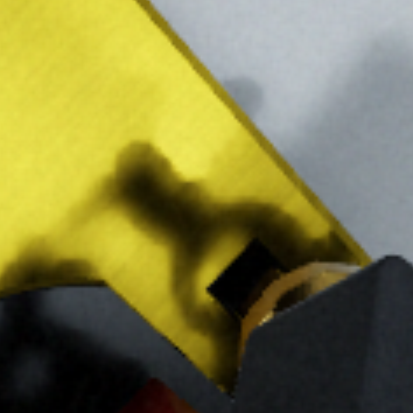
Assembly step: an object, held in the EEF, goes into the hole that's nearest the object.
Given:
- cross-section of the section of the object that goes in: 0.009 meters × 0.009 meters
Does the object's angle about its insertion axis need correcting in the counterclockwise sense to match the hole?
No.
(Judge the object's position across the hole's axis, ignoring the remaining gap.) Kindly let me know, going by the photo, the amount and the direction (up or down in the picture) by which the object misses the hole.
Down, 2 mm
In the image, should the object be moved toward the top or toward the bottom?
Top
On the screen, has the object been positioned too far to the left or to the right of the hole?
It has been positioned too far to the right.
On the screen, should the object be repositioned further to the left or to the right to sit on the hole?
It should be repositioned further to the left.
